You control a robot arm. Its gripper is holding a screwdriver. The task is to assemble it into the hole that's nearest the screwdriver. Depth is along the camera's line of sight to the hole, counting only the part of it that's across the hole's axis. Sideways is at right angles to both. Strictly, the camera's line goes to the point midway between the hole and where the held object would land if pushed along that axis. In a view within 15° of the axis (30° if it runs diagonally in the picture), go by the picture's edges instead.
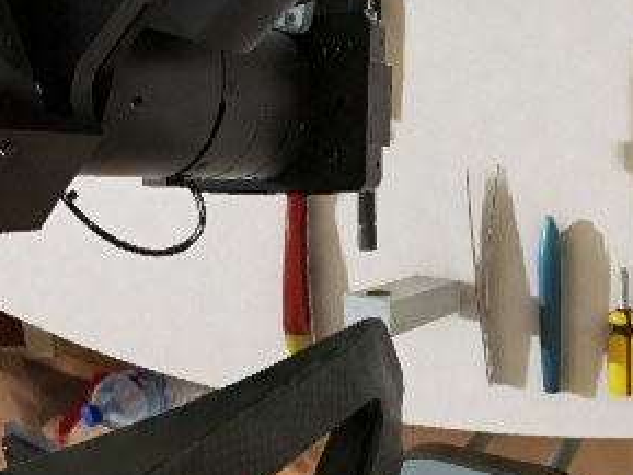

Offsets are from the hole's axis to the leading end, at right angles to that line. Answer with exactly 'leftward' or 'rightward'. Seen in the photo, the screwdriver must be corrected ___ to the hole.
rightward
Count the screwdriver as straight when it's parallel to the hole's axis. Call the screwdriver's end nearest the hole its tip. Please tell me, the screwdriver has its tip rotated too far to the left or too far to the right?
Too far to the right.
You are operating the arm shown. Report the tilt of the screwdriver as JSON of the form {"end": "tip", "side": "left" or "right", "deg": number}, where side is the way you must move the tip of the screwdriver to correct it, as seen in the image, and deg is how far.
{"end": "tip", "side": "left", "deg": 2}
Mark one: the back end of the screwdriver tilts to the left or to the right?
left
